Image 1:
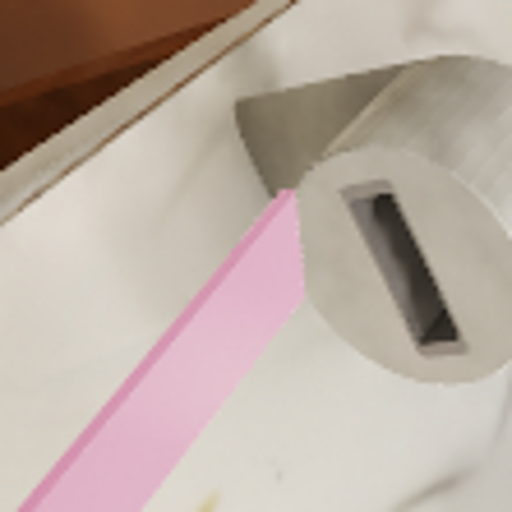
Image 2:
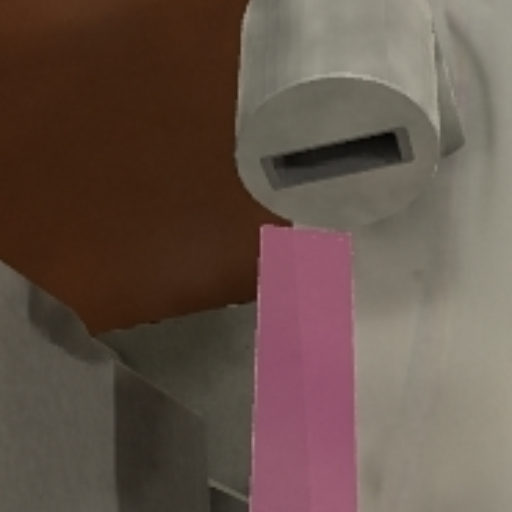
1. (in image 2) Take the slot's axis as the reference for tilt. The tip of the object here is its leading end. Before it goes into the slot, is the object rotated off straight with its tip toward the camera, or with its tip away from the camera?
It's rotated with its tip away from the camera.

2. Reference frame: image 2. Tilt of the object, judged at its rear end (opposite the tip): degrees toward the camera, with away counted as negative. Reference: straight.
4°

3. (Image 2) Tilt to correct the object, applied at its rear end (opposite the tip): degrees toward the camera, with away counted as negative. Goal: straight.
-4°

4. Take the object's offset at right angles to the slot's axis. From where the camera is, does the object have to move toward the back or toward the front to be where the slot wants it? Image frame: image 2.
front

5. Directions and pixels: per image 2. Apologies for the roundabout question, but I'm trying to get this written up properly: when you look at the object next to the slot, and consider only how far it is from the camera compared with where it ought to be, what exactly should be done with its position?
Move it closer to the camera

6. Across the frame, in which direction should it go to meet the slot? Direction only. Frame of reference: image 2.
right

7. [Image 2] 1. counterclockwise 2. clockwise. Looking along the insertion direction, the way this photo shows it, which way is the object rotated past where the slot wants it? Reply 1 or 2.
2

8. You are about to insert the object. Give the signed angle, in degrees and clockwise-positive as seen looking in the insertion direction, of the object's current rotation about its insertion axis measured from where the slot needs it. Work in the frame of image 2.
+26°
